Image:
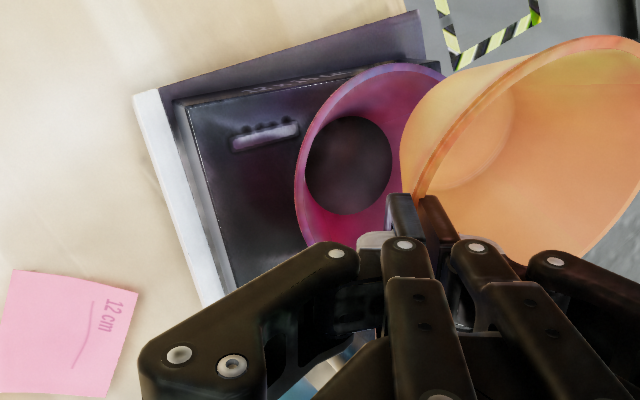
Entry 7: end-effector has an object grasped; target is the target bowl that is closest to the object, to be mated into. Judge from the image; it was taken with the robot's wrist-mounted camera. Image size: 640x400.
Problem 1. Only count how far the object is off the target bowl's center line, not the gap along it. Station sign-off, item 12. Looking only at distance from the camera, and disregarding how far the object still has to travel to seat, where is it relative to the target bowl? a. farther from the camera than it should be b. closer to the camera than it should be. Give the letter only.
a
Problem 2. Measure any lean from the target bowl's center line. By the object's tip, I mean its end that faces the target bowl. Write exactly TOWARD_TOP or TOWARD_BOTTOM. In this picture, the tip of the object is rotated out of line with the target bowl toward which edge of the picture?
TOWARD_TOP
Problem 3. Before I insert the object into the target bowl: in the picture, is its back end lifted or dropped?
Dropped
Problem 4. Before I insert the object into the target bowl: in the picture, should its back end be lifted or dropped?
Lifted
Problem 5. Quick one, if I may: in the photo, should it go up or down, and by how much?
Down, 29.1 mm
